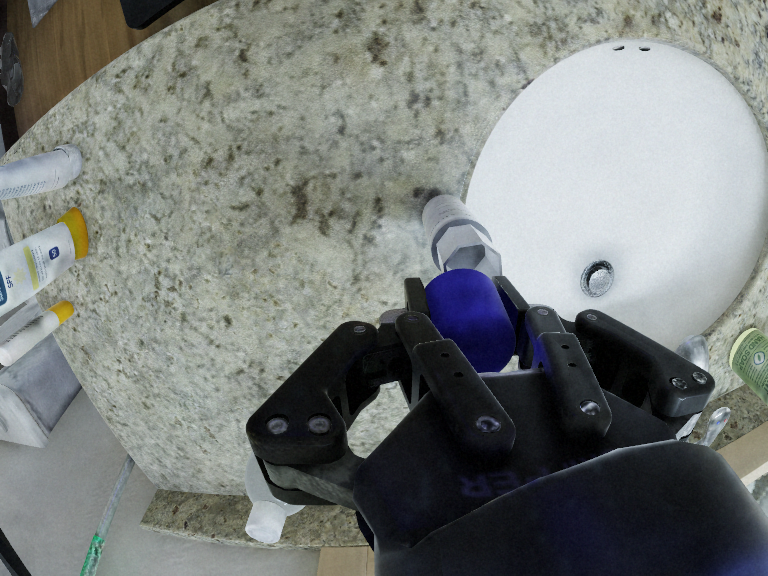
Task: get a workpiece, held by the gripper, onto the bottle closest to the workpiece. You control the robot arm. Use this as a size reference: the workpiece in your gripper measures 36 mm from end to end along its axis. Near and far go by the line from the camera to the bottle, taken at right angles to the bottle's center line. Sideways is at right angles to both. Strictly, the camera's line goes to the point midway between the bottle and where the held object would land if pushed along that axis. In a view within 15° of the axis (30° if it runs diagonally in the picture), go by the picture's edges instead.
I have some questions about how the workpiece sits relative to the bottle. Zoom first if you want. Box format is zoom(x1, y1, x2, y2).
zoom(370, 210, 570, 410)
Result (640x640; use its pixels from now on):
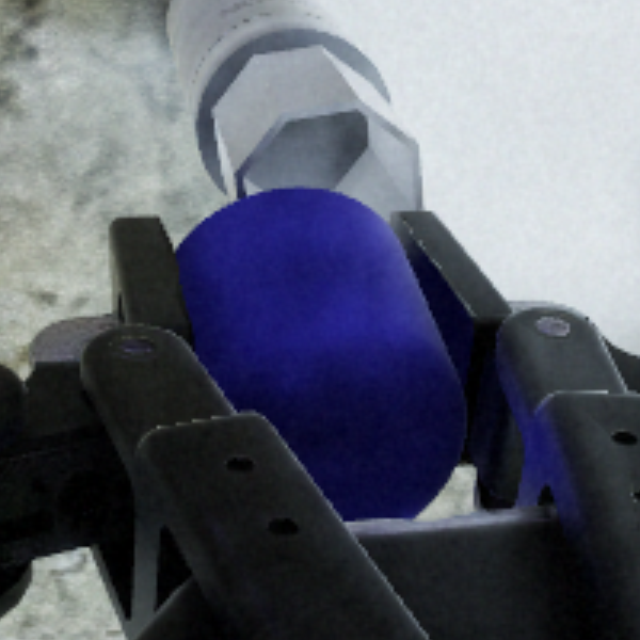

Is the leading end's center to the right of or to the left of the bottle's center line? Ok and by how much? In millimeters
12.2 mm left

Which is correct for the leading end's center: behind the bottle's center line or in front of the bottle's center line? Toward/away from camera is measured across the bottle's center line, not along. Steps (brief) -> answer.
Leading end at (284, 298), bottle at (331, 196)
Gap along the axis ≈ 14.5 mm
Pushed straight on, it lands at (269, 256)
Its miss has a component of 29.1 px away from the viewer
Scale that way ≈ 6.04 px/mm
Offset = 29.1 / 6.04 = 4.8 mm
Answer: behind

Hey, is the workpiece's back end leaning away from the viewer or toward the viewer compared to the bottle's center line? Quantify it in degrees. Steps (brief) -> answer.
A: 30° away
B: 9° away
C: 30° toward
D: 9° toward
If it were straight, the workpiece would be seen about 28° from end-on
It's seen about 37° from end-on
Its back end leans 37 - 28 = 9° away from the viewer, so its leading end points toward the viewer
Answer: B

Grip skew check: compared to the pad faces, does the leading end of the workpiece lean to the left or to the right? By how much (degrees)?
1° right

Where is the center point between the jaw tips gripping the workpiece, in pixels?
(270, 273)

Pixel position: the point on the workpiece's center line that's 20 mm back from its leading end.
(311, 389)

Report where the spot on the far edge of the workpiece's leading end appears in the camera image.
(325, 385)

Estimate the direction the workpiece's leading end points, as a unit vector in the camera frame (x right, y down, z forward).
[-0.01, -0.55, 0.84]
